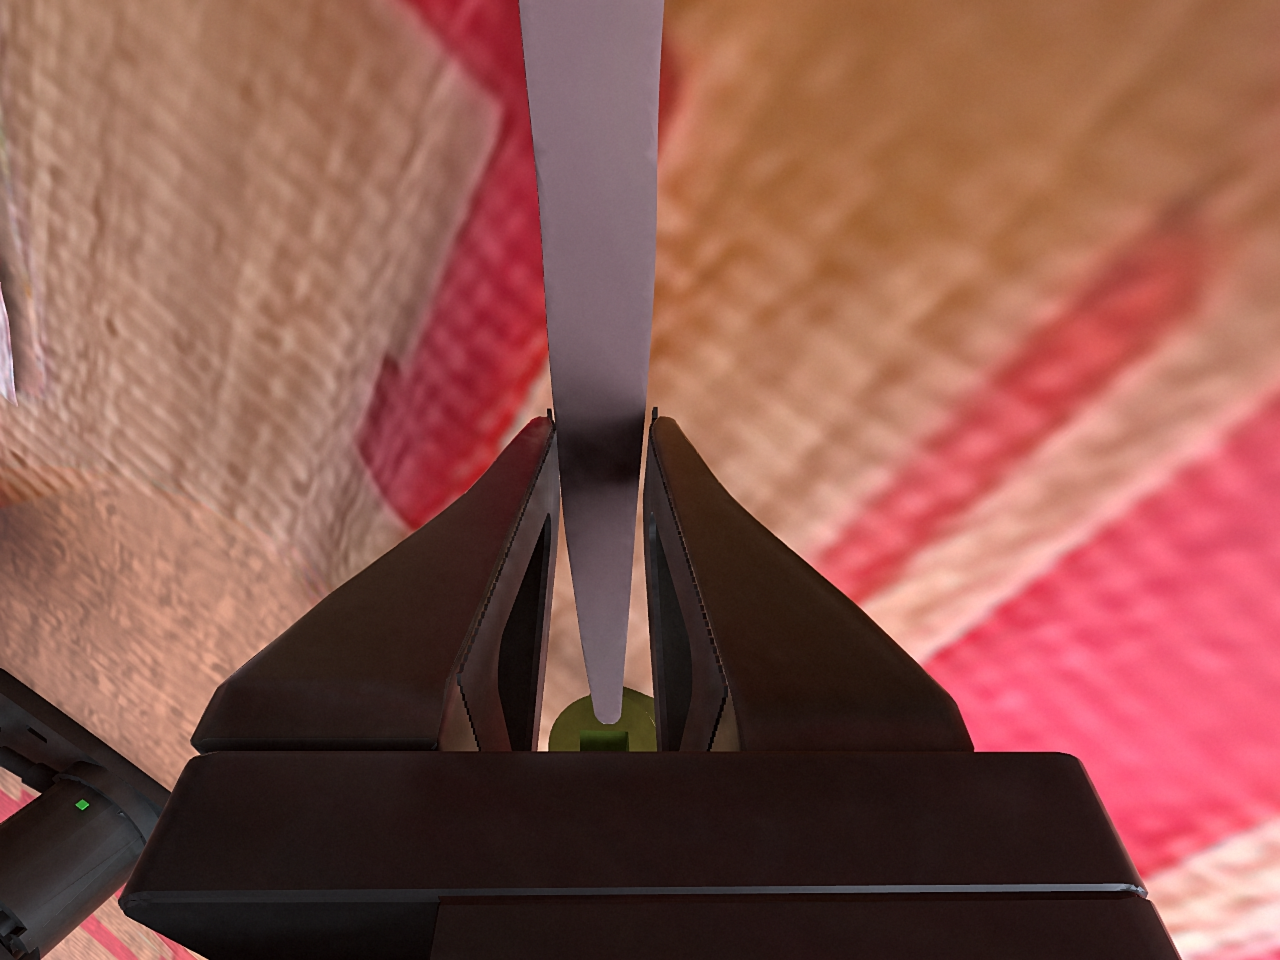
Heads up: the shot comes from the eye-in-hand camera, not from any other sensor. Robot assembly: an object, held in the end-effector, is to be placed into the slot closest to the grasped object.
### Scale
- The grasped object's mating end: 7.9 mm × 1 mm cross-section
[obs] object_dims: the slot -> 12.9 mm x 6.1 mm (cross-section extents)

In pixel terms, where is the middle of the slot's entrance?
(604,742)

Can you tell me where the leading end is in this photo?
(607,723)

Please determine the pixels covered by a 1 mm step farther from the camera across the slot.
3.7

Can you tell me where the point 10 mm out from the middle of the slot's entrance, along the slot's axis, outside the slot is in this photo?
(606,721)

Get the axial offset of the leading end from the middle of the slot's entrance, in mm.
5.9

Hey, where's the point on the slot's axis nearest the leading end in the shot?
(605,730)

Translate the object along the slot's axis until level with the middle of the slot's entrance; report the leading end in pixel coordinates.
(606,735)

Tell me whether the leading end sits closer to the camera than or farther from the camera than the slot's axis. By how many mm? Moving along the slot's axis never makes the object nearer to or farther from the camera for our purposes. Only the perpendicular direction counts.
1.9 mm farther

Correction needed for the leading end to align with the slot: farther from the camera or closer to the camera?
Closer

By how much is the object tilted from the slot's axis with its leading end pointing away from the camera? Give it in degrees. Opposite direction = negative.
-7.6

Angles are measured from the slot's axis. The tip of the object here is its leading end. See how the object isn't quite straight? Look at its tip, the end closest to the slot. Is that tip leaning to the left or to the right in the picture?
Right

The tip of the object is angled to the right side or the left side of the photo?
It is angled to the right side.
